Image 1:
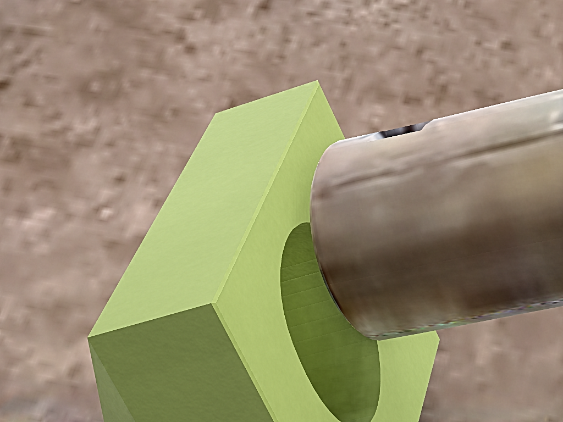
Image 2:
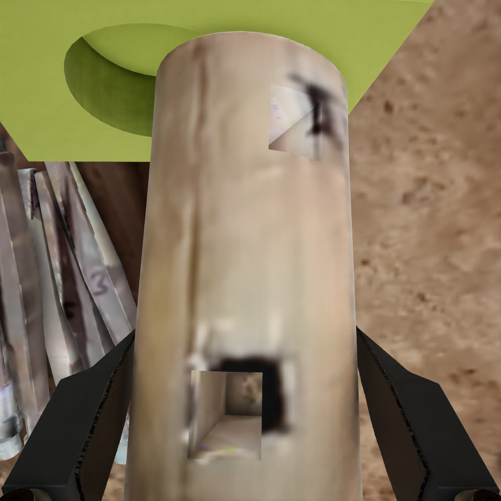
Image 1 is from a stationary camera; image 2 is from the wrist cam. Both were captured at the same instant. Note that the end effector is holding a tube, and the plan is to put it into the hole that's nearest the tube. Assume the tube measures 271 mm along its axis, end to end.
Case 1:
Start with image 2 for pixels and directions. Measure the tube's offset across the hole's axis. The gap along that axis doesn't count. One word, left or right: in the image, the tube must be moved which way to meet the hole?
left
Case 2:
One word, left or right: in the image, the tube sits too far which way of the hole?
right
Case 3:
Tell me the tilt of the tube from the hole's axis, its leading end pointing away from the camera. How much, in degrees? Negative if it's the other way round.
-1.1
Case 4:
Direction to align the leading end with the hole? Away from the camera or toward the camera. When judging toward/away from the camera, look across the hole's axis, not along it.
away
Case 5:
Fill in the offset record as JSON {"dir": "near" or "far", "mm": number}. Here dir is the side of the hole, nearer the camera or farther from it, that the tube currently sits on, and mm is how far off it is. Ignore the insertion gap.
{"dir": "near", "mm": 7.2}
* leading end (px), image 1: (356, 242)
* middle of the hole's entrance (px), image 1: (332, 326)
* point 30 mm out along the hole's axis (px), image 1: (423, 302)
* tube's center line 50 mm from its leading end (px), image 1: (505, 212)
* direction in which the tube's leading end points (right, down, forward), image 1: [-0.87, 0.19, 0.46]
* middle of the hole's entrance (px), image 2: (161, 92)
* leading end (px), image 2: (248, 94)
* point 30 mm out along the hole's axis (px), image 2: (164, 171)
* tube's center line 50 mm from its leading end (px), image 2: (244, 238)
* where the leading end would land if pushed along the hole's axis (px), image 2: (246, 77)
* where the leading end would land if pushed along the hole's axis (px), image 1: (337, 248)
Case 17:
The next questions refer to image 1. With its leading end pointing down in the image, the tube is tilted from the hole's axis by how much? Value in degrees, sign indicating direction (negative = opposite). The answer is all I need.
-4.2
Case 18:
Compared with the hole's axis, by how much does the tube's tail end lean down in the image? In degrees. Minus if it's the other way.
+4.2
